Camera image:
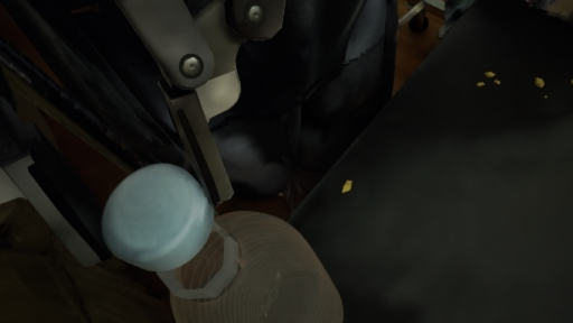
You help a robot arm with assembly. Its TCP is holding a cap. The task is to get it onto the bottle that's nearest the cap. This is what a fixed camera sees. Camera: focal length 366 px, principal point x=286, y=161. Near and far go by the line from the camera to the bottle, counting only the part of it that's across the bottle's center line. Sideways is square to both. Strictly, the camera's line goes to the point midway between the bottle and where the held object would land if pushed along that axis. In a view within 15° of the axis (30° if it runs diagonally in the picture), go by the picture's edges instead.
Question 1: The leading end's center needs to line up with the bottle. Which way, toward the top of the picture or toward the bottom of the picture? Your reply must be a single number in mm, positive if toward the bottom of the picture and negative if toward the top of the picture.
4.3
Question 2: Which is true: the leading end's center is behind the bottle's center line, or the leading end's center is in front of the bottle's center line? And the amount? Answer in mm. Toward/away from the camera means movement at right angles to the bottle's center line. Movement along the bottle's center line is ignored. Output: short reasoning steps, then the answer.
Leading end at x=169, y=223, bottle at x=192, y=254
Gap along the axis ≈ 4.1 mm
Pushed straight on, it lands at x=175, y=227
Its miss has a component of 29.7 px away from the viewer
Scale that way ≈ 2.74 px/mm
Offset = 29.7 / 2.74 = 10.8 mm
=> Behind, 10.8 mm
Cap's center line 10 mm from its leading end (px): x=152, y=211
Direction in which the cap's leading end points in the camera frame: [0.20, 0.47, 0.86]
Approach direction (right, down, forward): [0.20, 0.46, 0.86]
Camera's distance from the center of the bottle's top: 11.9 cm
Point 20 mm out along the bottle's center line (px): x=159, y=236
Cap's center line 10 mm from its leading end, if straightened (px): x=152, y=212
